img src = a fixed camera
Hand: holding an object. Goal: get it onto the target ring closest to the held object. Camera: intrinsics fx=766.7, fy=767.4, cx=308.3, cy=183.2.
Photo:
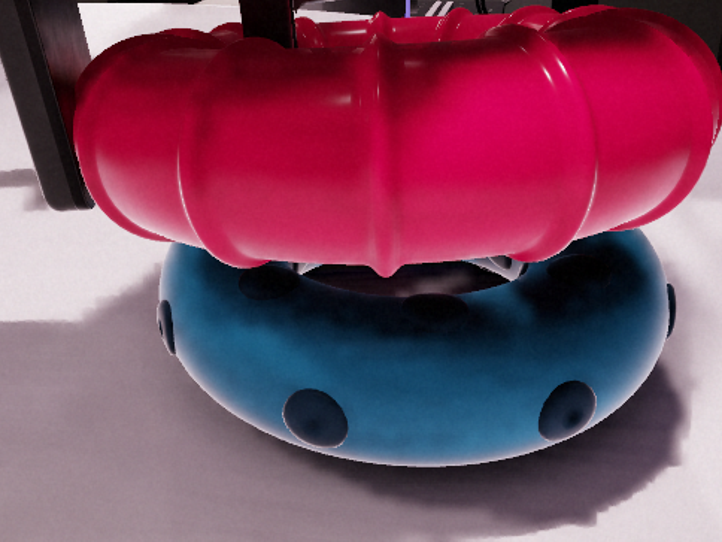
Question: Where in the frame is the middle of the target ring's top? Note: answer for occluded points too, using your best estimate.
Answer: (406, 207)
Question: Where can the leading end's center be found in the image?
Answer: (385, 193)
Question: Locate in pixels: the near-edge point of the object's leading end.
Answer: (377, 289)
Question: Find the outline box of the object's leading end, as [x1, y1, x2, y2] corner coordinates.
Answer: [133, 143, 656, 286]
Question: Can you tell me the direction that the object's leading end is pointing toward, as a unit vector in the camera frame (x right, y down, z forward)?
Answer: [0.06, 0.97, 0.24]
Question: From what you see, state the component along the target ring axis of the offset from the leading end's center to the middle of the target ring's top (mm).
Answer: 11.3
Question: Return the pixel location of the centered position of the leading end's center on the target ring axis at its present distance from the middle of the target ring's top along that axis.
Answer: (407, 150)
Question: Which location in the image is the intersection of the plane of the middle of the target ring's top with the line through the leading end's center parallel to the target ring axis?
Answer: (384, 256)
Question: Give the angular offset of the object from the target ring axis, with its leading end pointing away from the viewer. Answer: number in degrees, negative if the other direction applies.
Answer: -8
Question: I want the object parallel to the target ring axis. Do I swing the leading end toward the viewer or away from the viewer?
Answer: away
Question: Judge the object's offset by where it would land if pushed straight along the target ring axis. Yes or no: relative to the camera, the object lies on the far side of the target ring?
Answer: No
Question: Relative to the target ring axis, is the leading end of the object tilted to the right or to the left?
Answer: right
